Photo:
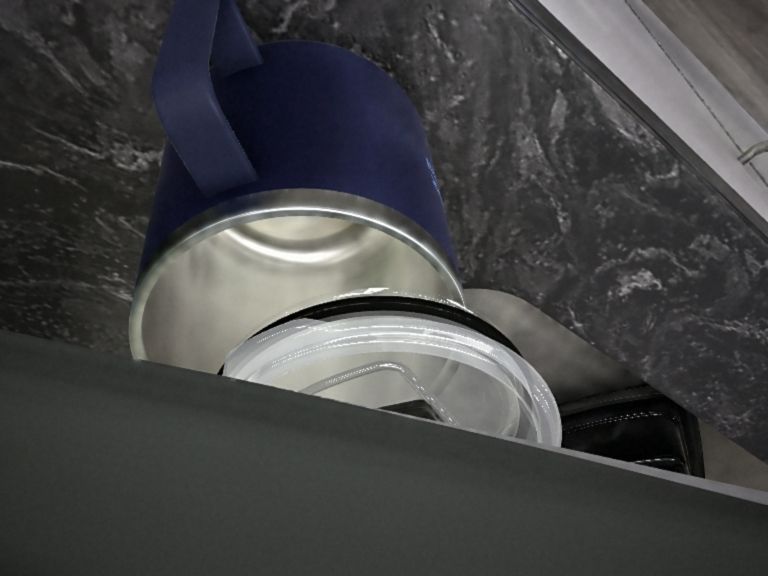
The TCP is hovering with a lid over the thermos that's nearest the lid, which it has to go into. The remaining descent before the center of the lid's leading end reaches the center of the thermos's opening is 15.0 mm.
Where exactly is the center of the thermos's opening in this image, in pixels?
(302, 345)
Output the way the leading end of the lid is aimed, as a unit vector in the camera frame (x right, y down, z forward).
[-0.08, -0.65, 0.76]
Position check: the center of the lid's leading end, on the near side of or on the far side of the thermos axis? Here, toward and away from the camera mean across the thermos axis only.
Far side
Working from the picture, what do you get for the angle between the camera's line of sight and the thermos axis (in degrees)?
44°
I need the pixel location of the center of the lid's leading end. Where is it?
(370, 400)
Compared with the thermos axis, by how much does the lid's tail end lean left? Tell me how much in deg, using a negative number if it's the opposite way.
0
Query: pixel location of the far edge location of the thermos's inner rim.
(311, 446)
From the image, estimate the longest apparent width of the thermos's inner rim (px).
319 px
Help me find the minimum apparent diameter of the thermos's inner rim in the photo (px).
227 px
